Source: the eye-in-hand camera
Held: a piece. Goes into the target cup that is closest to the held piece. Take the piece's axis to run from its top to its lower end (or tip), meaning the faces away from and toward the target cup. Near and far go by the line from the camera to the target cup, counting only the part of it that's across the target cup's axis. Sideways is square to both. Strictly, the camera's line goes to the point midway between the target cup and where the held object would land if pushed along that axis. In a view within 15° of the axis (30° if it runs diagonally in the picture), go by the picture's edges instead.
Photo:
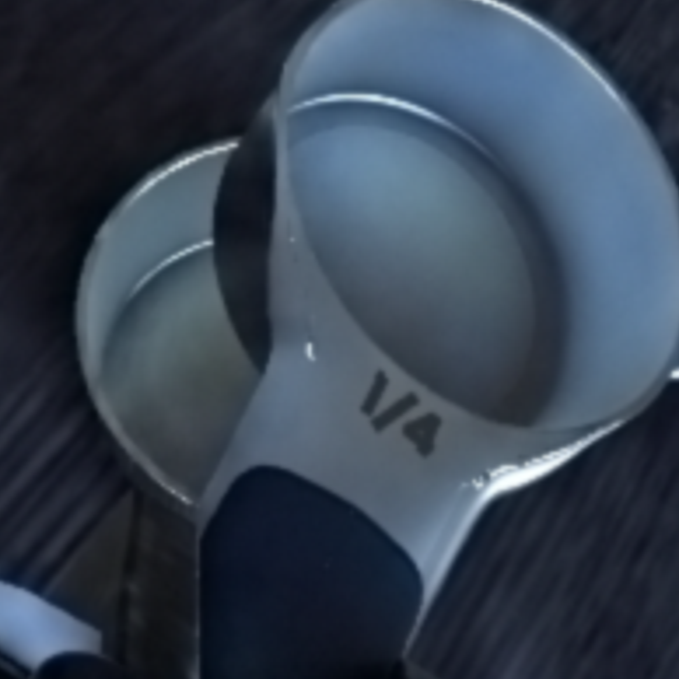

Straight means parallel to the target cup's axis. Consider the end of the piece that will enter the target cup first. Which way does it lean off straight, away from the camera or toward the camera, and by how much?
Toward the camera, 7°
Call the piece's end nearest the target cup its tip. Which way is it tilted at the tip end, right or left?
left
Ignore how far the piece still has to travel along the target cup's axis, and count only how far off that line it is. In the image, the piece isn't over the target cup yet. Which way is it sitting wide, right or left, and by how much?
Right, 9.8 mm
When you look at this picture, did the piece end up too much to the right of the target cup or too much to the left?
right
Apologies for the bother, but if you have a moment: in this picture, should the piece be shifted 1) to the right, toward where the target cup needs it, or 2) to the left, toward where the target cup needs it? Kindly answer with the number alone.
2
